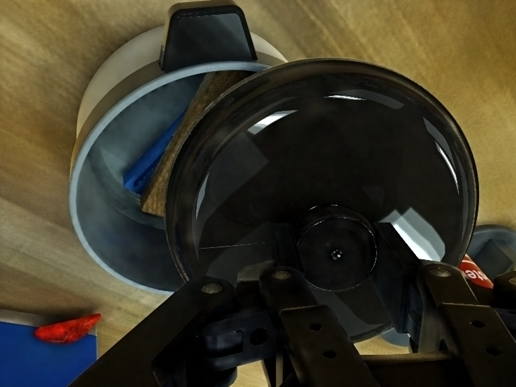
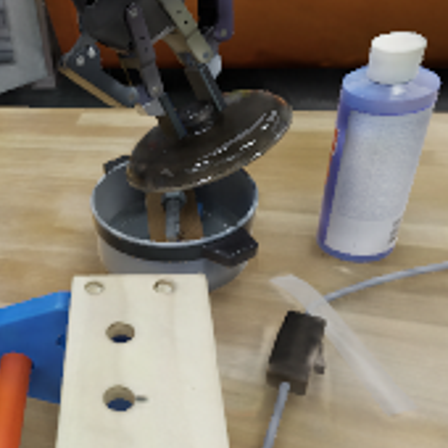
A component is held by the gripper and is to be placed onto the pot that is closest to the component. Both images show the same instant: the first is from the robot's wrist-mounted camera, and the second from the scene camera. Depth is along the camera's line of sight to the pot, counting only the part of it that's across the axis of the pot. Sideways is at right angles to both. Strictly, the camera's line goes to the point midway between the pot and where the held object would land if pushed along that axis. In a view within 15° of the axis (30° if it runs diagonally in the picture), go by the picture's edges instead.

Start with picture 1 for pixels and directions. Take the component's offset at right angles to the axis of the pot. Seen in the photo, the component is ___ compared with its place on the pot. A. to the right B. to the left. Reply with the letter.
A

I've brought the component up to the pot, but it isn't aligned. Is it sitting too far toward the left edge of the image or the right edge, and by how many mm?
The right edge, 34 mm

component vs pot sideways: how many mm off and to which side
34 mm, right

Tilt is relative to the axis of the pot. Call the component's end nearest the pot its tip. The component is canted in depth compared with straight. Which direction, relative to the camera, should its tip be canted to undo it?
Toward the camera

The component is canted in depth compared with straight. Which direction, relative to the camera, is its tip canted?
Away from the camera

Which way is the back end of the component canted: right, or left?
It's canted left.
